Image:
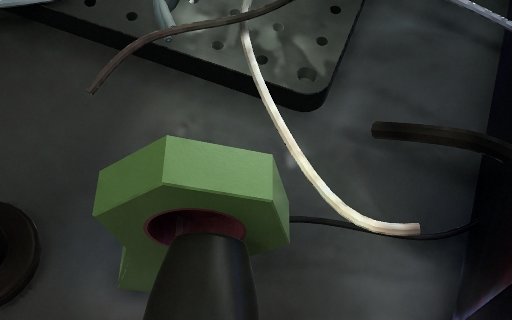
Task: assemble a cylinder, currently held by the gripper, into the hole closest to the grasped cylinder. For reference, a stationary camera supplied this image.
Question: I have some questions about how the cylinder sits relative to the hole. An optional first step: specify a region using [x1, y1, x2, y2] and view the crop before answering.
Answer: [130, 90, 360, 320]
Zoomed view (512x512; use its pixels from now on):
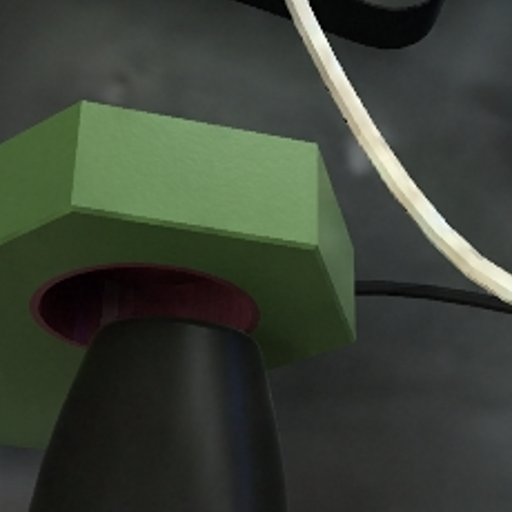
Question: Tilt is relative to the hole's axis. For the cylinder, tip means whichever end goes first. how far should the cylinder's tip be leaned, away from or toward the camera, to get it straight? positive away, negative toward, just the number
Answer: +9°
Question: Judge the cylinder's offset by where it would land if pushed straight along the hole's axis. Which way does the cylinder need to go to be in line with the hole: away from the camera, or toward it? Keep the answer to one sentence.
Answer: It needs to go away from the camera.
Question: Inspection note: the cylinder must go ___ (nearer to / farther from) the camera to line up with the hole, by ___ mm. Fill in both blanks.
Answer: Farther from, 2.2 mm
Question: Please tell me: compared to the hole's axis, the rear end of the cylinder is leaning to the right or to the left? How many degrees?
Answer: left, 2°
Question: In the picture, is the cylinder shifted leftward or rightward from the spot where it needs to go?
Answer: It's shifted rightward.
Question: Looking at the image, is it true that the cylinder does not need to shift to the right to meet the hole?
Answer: Yes
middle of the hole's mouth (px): [145, 314]
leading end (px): [178, 334]
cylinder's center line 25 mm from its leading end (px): [161, 504]
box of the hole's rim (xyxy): [38, 267, 250, 355]
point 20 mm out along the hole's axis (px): [136, 441]
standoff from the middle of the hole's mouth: 4.0 mm
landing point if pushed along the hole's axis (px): [179, 310]
